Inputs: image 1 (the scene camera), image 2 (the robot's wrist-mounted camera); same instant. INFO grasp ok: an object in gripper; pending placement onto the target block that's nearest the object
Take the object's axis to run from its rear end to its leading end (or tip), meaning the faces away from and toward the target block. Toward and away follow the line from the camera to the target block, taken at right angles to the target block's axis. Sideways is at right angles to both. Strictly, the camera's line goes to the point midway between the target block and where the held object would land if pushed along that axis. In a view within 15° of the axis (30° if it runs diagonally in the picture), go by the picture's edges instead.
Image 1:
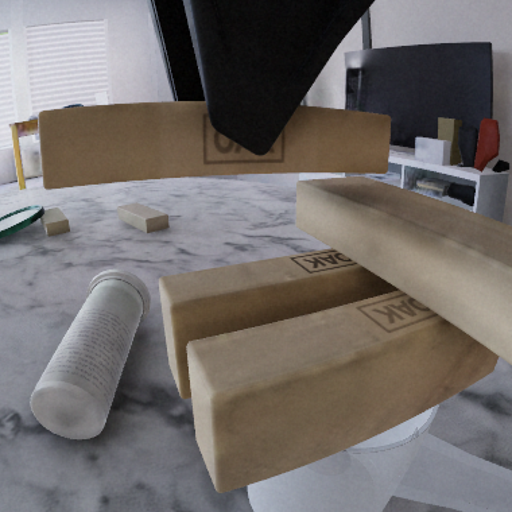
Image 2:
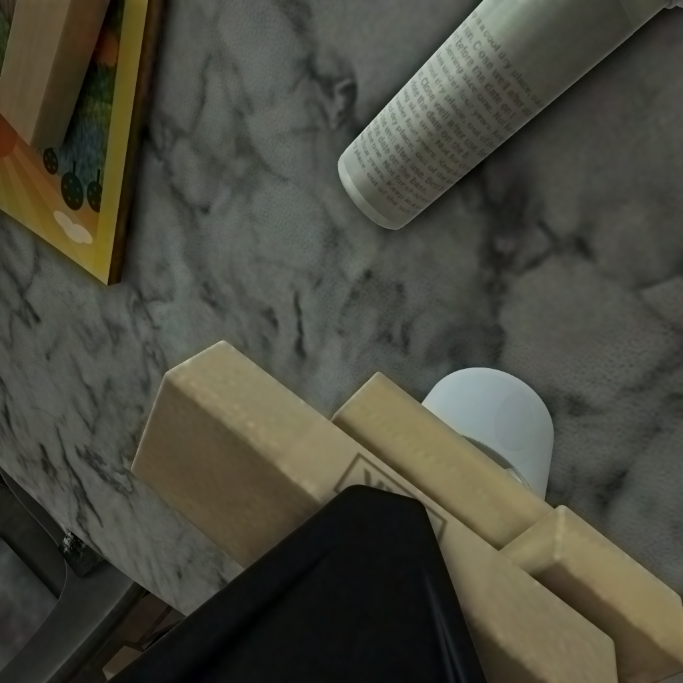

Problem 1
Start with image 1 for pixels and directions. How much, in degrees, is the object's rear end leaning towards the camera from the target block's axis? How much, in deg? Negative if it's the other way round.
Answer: -2
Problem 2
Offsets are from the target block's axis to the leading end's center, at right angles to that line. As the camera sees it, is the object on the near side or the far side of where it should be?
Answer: the far side
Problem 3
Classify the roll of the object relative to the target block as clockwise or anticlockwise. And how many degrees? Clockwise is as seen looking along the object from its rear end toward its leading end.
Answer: 0°
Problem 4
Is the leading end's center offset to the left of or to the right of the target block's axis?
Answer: Left
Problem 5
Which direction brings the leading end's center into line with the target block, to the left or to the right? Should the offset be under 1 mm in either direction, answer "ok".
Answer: Right
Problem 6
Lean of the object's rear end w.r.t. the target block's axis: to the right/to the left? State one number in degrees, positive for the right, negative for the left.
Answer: 2
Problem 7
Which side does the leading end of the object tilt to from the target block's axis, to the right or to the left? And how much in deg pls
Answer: 2° left
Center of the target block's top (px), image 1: (262, 272)
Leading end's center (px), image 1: (223, 168)
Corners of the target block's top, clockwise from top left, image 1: (156, 275), (327, 247), (362, 268), (169, 306)
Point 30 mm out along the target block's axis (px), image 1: (260, 130)
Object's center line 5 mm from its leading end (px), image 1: (223, 146)
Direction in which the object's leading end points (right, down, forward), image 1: [0.02, 0.93, 0.37]
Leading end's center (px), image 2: (369, 518)
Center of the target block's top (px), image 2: (397, 495)
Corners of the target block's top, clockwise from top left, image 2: (335, 410), (501, 547), (459, 579), (308, 450)
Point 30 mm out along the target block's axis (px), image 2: (334, 603)
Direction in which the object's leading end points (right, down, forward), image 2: [0.41, -0.35, 0.84]
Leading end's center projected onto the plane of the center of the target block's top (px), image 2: (410, 452)
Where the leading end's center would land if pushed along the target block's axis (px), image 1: (227, 256)
